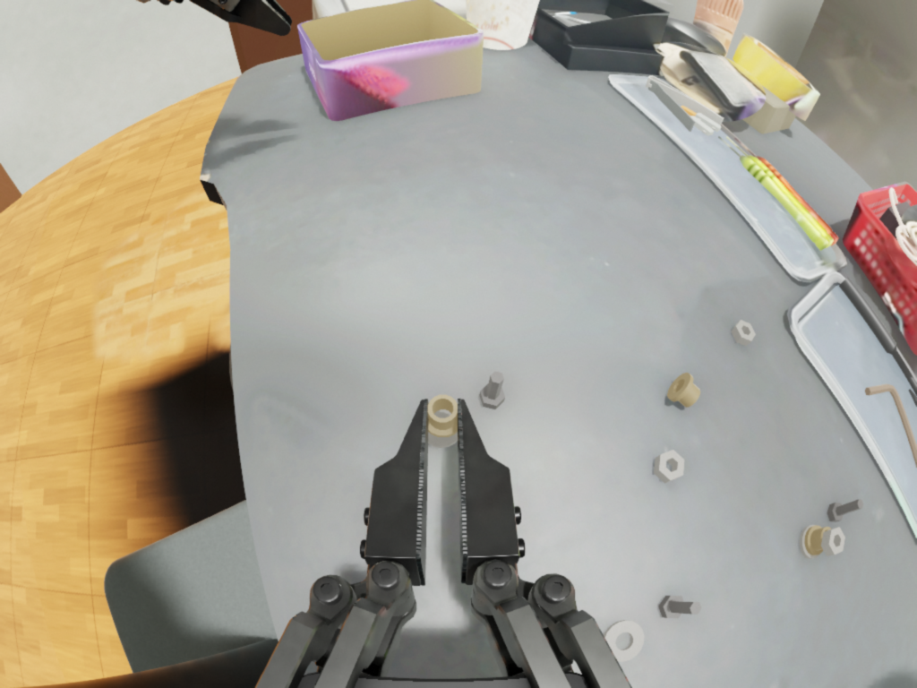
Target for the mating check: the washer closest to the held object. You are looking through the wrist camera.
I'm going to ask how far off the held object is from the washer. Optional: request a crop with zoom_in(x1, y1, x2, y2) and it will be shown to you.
zoom_in(420, 390, 530, 500)
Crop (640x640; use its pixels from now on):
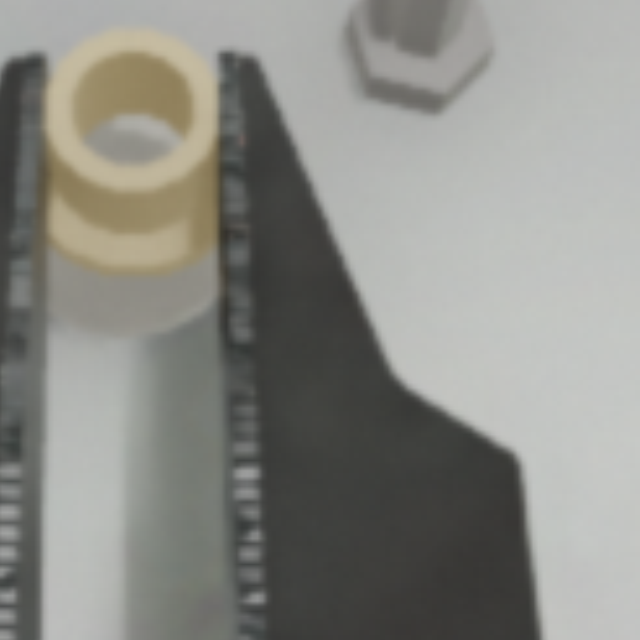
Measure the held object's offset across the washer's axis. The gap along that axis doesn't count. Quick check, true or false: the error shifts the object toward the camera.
True
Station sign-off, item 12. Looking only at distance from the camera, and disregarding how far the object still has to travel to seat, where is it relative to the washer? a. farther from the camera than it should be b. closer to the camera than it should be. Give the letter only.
b
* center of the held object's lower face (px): (133,168)
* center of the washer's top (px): (124,211)
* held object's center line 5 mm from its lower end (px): (133,135)
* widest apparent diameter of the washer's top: 247 px
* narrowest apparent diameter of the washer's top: 229 px
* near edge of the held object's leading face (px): (134,279)
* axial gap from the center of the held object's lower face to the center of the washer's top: 14.2 mm
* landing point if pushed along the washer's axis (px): (133,244)
